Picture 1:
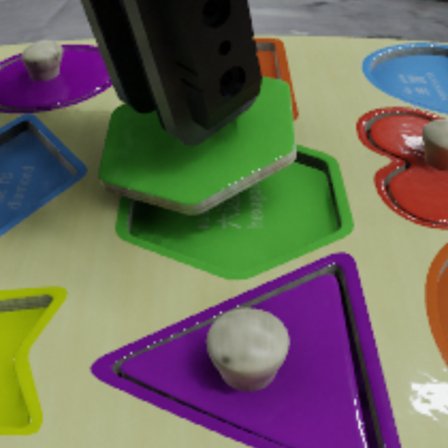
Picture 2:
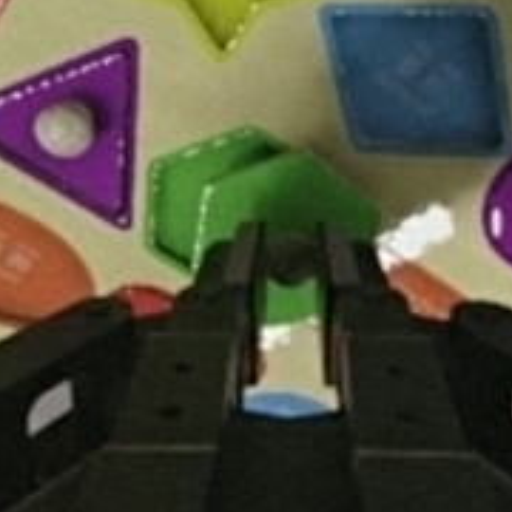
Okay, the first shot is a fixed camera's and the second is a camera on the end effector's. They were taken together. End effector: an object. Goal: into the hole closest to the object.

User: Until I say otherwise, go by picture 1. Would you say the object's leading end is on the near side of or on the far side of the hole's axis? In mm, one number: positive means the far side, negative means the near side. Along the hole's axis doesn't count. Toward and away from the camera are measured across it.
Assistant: 10
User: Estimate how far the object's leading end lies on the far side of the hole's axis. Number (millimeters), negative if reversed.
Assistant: 10
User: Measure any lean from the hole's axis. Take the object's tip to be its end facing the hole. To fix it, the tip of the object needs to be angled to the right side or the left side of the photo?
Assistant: It needs to be angled to the left side.
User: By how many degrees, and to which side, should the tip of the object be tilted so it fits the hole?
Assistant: 11° to the left
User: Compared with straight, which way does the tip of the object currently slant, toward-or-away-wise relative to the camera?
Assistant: Away from the camera
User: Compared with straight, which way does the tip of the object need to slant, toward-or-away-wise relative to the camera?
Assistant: Toward the camera
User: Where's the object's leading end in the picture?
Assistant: (199, 137)
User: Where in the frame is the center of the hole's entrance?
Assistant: (233, 192)
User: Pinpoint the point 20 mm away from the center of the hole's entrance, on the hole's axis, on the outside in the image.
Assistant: (233, 115)
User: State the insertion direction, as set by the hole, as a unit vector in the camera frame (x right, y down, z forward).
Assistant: [-0.11, 0.74, 0.66]
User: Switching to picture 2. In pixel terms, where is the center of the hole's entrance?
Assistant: (240, 219)
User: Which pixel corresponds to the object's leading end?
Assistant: (285, 239)
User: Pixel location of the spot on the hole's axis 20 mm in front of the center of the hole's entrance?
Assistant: (234, 267)
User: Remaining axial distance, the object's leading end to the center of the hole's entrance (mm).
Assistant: 9 mm
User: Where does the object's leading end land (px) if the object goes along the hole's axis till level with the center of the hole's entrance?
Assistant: (286, 219)
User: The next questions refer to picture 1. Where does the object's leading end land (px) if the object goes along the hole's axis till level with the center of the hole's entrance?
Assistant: (200, 169)
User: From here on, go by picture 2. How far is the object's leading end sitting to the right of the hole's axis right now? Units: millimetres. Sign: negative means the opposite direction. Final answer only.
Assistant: 12
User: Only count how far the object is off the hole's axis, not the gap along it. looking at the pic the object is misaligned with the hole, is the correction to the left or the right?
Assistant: to the left
